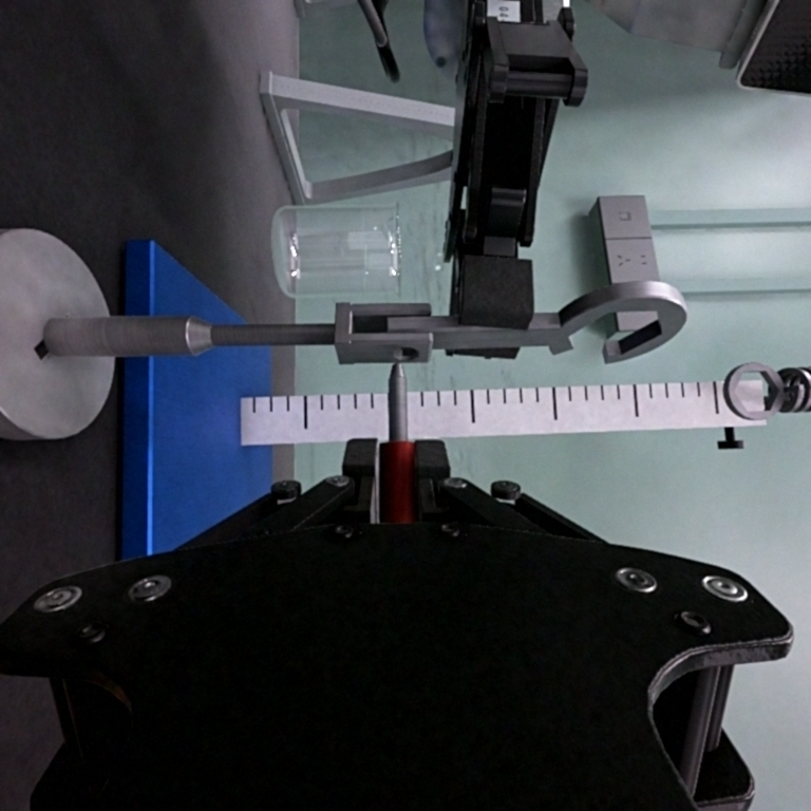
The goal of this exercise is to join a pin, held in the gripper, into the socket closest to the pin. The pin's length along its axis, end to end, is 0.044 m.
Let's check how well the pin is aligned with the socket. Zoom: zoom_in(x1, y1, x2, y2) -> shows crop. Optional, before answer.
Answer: zoom_in(310, 330, 460, 480)
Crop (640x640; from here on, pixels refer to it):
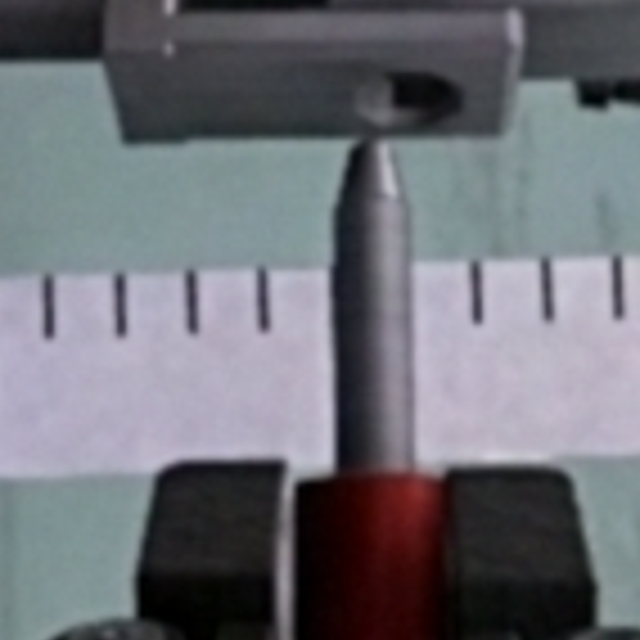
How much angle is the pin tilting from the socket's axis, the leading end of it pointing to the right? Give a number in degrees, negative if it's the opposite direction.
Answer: +0.1
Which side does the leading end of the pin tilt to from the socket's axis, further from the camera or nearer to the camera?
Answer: Nearer
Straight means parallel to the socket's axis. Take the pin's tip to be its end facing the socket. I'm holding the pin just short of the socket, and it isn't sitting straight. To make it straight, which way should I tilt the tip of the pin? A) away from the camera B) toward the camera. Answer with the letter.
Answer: A
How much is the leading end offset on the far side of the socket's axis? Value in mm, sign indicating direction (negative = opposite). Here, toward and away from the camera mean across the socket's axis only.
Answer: -0.1
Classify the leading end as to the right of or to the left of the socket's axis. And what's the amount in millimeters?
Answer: 2.5 mm left
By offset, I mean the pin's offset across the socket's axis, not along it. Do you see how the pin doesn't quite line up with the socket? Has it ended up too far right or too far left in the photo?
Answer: It's ended up too far left.
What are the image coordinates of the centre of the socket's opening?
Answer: [409, 98]
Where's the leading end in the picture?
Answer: [370, 144]
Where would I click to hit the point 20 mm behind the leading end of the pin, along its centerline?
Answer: [374, 456]
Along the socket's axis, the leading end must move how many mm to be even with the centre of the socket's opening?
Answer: 3.3 mm
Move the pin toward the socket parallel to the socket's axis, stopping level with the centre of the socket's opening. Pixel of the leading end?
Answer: [370, 98]
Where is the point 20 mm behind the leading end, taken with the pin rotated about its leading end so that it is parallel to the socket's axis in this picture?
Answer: [374, 441]
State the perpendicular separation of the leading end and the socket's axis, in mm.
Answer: 2.5
